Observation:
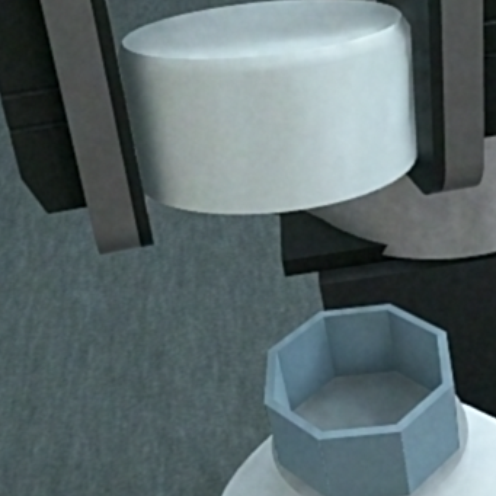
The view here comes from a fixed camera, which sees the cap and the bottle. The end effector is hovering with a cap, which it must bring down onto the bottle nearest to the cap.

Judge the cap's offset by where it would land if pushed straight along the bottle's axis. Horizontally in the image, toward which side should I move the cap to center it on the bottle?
The right.
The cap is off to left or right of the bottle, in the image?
Left
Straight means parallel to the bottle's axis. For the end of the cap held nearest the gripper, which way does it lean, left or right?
right
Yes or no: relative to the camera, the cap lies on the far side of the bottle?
No
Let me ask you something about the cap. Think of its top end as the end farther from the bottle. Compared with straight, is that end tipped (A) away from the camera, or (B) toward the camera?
A
